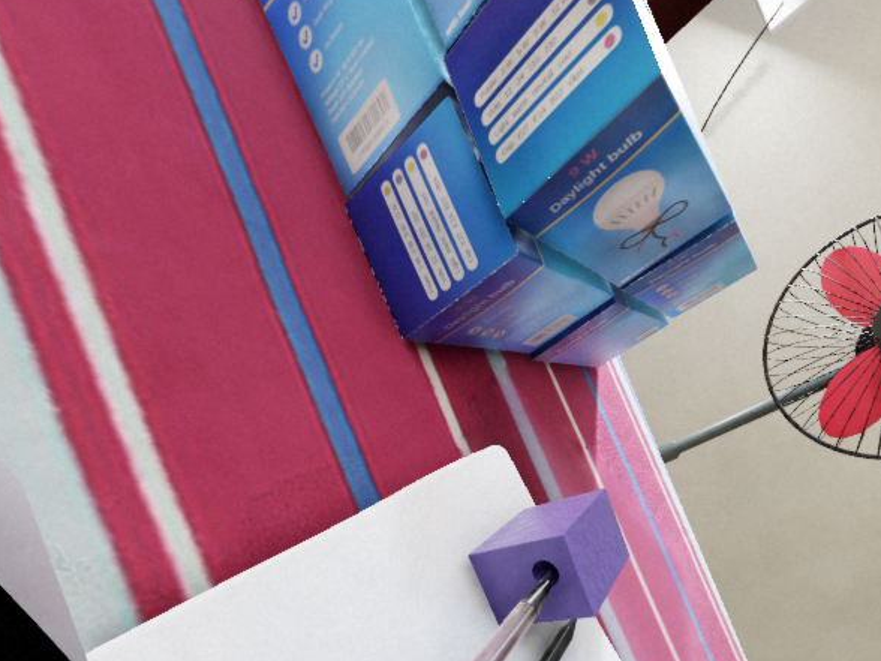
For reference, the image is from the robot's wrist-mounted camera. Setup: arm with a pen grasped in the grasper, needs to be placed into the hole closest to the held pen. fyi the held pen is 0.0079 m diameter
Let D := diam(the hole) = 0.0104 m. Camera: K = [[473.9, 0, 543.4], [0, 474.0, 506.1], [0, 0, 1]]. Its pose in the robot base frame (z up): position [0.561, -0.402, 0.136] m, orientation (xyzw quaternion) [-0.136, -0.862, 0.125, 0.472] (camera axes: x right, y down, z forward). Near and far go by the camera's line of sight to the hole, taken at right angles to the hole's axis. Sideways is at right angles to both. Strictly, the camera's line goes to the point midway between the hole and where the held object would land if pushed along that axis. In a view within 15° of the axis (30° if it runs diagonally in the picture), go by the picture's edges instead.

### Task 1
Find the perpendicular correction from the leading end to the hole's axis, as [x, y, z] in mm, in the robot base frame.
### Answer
[0.8, -3.1, 0.5]
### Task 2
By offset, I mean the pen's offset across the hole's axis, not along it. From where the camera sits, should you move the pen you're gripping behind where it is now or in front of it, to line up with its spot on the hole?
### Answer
In front
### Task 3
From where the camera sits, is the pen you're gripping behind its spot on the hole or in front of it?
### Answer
Behind
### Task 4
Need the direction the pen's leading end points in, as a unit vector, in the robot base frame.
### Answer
[-0.95, -0.31, 0.05]
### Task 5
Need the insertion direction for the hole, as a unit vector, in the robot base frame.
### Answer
[-0.96, -0.26, 0.00]
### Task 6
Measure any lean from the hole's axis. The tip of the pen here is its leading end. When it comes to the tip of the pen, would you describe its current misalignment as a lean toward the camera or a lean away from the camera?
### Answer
Toward
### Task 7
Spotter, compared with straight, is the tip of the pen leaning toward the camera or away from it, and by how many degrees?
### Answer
Toward the camera, 4°
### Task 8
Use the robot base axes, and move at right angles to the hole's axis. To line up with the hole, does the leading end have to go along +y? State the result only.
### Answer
no
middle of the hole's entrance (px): [545, 573]
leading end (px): [548, 582]
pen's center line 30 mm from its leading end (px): [506, 636]
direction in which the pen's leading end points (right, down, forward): [0.42, -0.41, 0.81]
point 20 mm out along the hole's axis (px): [520, 603]
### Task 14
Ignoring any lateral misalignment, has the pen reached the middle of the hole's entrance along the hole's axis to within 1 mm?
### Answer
yes
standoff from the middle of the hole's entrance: 0.8 mm
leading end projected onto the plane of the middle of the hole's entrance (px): [548, 581]
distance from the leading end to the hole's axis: 3.3 mm
